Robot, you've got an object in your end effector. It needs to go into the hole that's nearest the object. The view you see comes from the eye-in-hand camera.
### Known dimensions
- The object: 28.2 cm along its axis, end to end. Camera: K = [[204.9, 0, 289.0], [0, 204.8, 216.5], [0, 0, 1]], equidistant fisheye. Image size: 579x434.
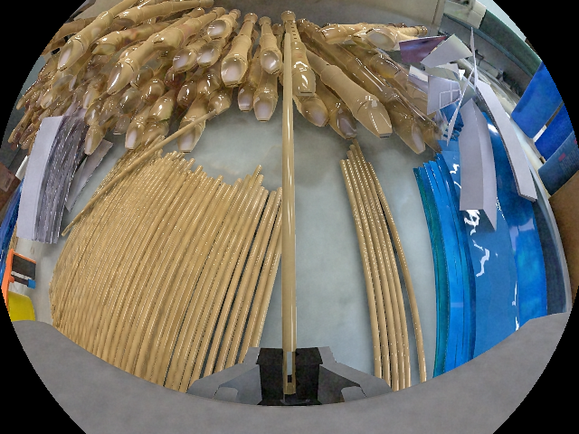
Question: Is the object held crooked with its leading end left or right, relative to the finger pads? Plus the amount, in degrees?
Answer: 0 degrees
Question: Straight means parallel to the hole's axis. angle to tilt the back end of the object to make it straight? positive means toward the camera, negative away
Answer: +21°
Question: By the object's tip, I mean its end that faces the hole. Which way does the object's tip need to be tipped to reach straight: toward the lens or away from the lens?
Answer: Away from the lens, by 21°.
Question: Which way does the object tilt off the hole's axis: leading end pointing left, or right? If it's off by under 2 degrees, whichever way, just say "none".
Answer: none
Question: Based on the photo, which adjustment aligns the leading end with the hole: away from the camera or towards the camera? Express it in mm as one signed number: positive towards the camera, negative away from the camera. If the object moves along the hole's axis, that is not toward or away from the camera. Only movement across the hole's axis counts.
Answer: -0.4
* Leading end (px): [289, 392]
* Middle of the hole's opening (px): [295, 394]
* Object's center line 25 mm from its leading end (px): [289, 343]
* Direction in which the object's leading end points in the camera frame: [0.01, 0.95, -0.32]
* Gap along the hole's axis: 2.4 mm
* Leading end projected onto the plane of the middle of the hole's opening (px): [289, 395]
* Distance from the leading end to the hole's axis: 2.4 mm
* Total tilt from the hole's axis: 21 degrees
